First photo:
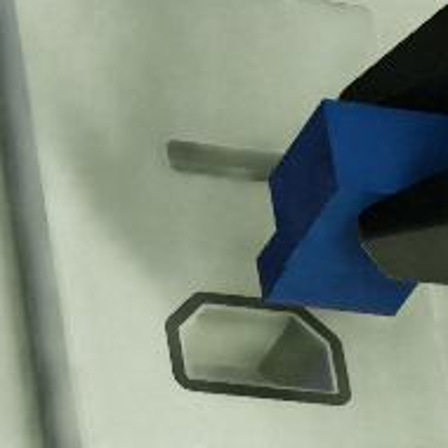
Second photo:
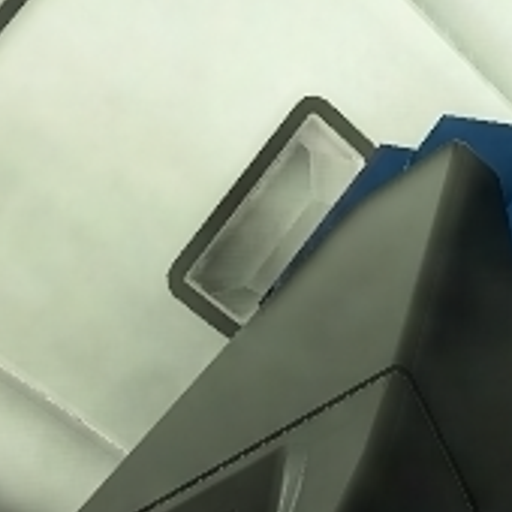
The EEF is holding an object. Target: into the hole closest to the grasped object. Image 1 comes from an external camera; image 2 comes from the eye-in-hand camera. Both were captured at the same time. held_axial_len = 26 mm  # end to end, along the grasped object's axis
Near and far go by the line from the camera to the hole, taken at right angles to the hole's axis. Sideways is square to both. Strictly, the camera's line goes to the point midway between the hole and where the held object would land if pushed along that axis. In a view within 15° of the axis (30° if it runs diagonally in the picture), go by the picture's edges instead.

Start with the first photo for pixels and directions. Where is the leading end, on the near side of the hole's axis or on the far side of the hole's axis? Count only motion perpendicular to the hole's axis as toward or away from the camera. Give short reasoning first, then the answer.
The first photo: leading end at (324, 280), hole at (256, 346)
The second photo: leading end at (354, 252), hole at (290, 230)
Let g be the gap along the axis, d the offset away from the first photo's camera, and s the offset to the right in the first photo
s ≈ 2.0 mm
In the first photo it looks 10.7 mm out along the axis: 0.67 g + 0.75 d = 10.7
In the second photo it looks -0.1 mm across the axis (down is positive): 0.83 d + 0.56 s = -0.1
Solving: g = 17.6 mm, d = -1.5 mm
=> near side

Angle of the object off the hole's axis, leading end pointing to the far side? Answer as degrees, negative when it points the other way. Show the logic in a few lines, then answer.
Leading end at (324, 280)
20 mm back along its center line: (393, 184)
If it were straight, that would be at (393, 182)
The difference has a component of 1.2 px to the near side
At about 6.37 px/mm, that's 1.2 / 6.37 = 0.2 mm
Its rear end leans asin(0.2 / 20) = 1° that way, so its leading end points to the far side
=> 1

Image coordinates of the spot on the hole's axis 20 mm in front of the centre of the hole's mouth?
(323, 252)

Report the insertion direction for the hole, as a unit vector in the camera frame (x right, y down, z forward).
[-0.39, 0.59, 0.71]

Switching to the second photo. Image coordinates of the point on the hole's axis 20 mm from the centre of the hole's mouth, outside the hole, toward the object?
(391, 266)

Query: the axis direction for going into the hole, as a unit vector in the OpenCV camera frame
[-0.49, -0.16, 0.86]

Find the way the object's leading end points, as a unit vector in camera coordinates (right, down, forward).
[-0.49, -0.15, 0.86]

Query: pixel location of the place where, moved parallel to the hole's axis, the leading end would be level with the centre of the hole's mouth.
(268, 221)

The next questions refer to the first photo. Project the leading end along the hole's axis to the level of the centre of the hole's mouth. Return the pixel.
(264, 364)
